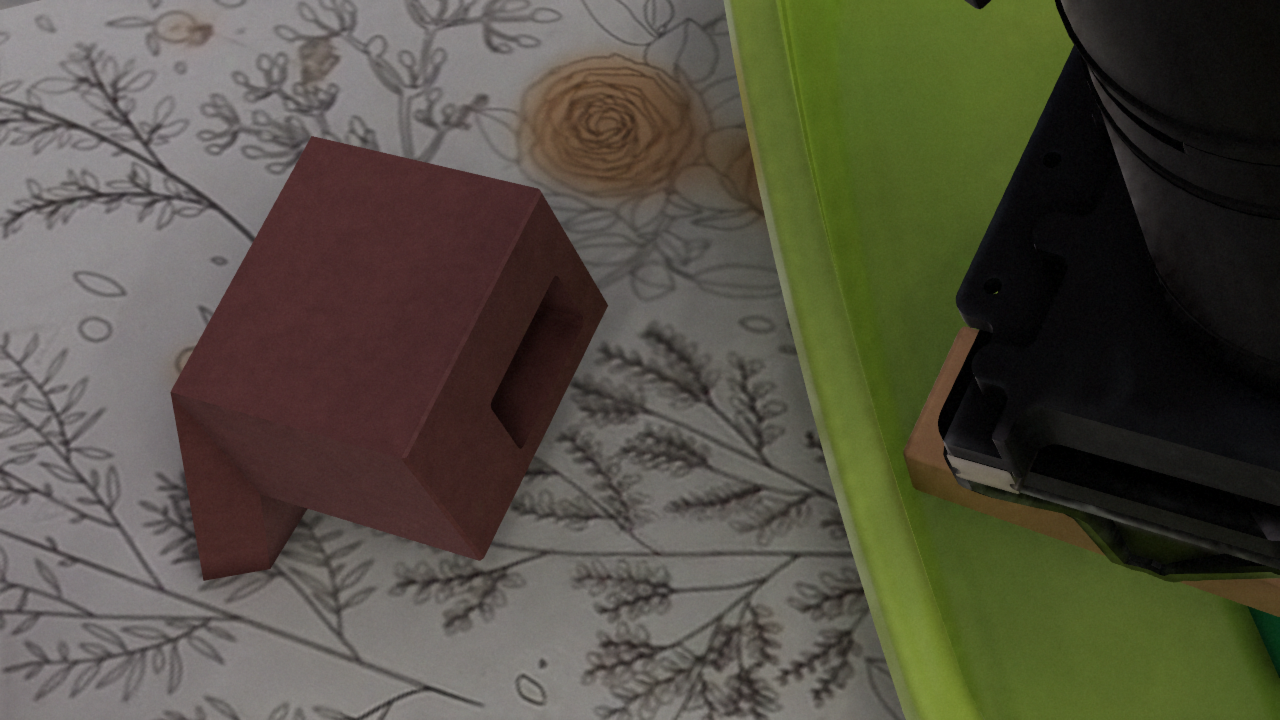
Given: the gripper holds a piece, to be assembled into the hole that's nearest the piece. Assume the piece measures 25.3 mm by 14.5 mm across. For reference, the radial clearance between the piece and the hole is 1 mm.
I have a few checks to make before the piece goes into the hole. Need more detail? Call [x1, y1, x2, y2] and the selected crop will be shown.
[410, 0, 1130, 720]
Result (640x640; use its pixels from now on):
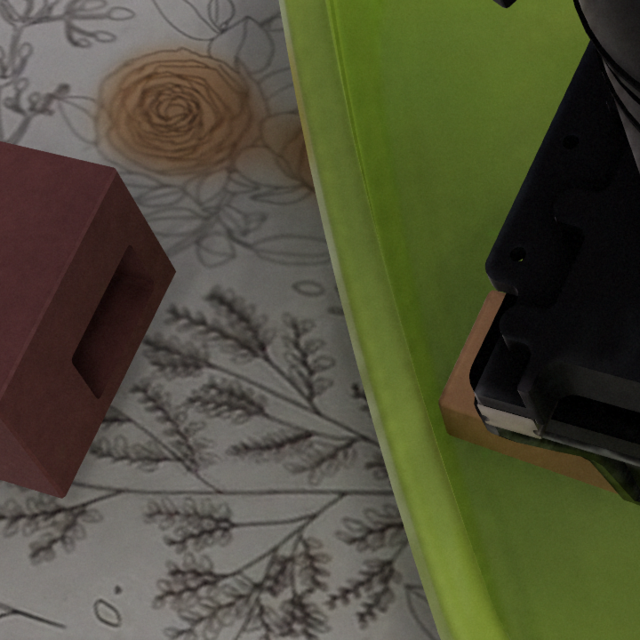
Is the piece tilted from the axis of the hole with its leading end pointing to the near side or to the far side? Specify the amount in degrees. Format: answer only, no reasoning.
Near side, 5°
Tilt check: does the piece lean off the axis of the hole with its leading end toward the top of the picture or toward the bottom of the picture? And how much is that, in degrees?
Up, 4°
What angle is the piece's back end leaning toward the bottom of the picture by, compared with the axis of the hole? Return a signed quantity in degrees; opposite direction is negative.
4
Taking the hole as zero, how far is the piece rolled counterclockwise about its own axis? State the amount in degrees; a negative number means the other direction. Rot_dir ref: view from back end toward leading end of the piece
1
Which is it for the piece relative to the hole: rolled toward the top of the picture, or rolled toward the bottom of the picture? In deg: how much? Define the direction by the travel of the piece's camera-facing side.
Down, 1°
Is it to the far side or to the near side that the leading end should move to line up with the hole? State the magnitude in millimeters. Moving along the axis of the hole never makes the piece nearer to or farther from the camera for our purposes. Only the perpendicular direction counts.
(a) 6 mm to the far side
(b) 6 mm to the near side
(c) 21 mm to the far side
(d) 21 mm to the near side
b
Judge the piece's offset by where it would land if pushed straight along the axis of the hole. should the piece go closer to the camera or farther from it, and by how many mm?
closer to the camera, 6 mm
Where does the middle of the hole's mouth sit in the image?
(114, 322)
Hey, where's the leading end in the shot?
(467, 361)
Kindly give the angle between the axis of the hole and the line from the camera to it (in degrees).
61°
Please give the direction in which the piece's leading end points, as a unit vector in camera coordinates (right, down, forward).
[-0.88, -0.31, 0.36]
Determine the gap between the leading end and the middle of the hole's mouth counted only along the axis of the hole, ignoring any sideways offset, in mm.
71 mm
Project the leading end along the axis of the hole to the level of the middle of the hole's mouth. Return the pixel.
(140, 278)
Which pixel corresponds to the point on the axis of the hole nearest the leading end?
(442, 408)
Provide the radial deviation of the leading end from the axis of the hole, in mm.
11 mm
